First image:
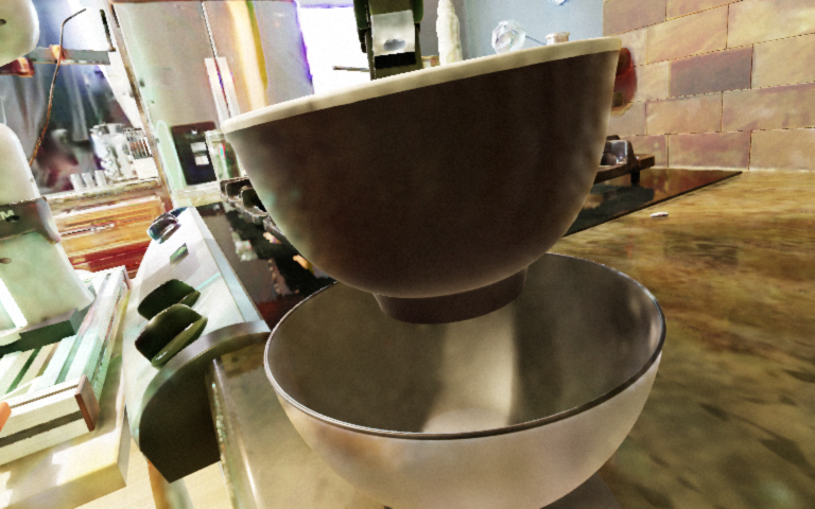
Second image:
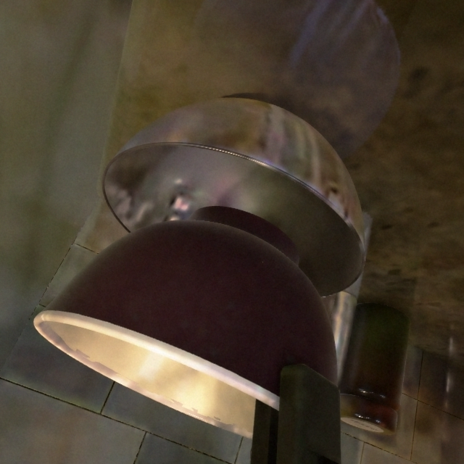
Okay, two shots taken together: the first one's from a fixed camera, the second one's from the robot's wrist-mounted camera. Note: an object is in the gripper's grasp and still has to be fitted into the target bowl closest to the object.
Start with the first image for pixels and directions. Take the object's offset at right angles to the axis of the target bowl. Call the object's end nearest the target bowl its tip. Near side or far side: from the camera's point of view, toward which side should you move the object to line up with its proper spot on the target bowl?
Near side

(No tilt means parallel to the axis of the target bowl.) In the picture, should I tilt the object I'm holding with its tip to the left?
Yes
